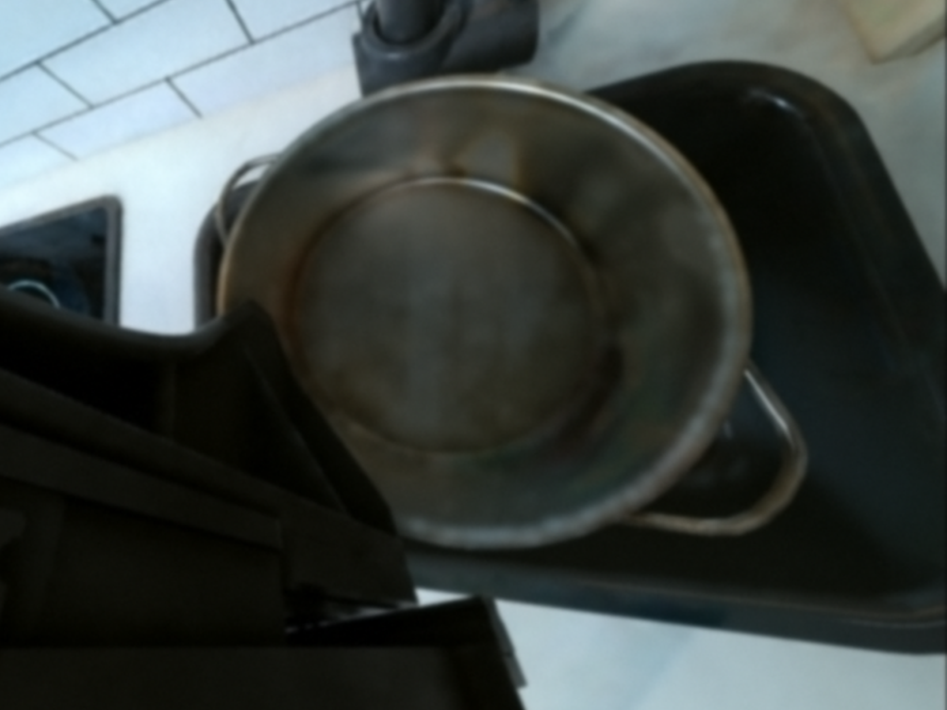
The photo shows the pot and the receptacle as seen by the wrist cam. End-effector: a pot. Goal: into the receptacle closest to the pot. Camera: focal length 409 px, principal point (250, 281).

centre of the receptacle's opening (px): (460, 334)
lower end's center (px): (426, 312)
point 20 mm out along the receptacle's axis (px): (462, 329)
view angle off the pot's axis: 7°
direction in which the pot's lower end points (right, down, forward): [0.41, 0.19, 0.89]
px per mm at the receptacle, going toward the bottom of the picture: 2.6

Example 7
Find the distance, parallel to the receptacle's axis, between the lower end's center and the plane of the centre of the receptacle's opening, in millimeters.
Hard to tell from nearly end-on: probably 9 to 28 mm. A side view would help.
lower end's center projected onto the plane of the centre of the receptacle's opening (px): (427, 317)
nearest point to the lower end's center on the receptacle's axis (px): (461, 330)
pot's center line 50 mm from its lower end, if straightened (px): (420, 286)

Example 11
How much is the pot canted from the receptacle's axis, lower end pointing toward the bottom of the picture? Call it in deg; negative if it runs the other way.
-1

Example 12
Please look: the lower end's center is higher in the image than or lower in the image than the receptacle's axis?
higher

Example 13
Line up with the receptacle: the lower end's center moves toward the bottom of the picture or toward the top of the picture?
down

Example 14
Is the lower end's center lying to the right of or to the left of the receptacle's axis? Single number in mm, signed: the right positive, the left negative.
-11.2

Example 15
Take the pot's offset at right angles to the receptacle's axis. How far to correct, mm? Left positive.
-11.2 mm

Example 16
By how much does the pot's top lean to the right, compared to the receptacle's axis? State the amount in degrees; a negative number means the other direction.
0

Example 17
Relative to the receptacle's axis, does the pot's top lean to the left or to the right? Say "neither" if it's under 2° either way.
neither
